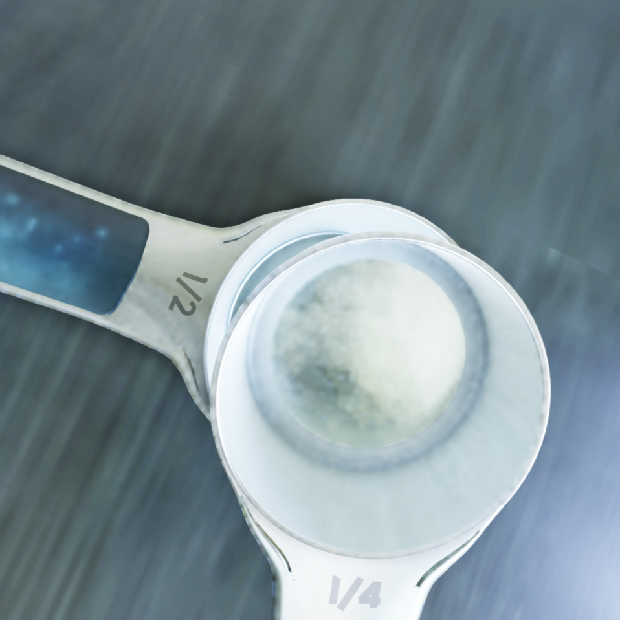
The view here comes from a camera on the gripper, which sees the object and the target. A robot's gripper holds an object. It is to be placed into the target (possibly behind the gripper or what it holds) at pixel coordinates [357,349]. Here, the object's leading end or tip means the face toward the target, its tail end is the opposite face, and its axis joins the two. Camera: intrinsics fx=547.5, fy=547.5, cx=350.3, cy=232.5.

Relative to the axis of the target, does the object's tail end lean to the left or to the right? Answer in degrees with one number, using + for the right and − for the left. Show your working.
Leading end at [368, 353]
20 mm back along its center line: [380, 389]
If it were straight, that would be at [394, 367]
The difference has a component of 14.1 px to the left
At about 5.31 px/mm, that's 14.1 / 5.31 = 2.7 mm
Its tail end leans asin(2.7 / 20) = 8° that way, so its leading end points to the right
Answer: -8
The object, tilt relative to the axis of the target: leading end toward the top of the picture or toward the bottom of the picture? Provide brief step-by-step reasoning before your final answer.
Leading end at [368, 353]
20 mm back along its center line: [380, 389]
If it were straight, that would be at [394, 367]
The difference has a component of 21.8 px toward the bottom of the picture
At about 5.62 px/mm, that's 21.8 / 5.62 = 3.9 mm
Its tail end leans asin(3.9 / 20) = 11° that way, so its leading end points toward the top of the picture
Answer: Up
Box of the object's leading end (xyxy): [244, 231, 488, 470]
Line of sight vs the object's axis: 19°
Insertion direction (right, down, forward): [-0.21, 0.09, 0.97]
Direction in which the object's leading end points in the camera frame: [-0.07, -0.10, 0.99]
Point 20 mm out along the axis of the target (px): [379, 361]
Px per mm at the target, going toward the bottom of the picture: 4.3
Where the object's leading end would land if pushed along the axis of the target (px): [357, 347]
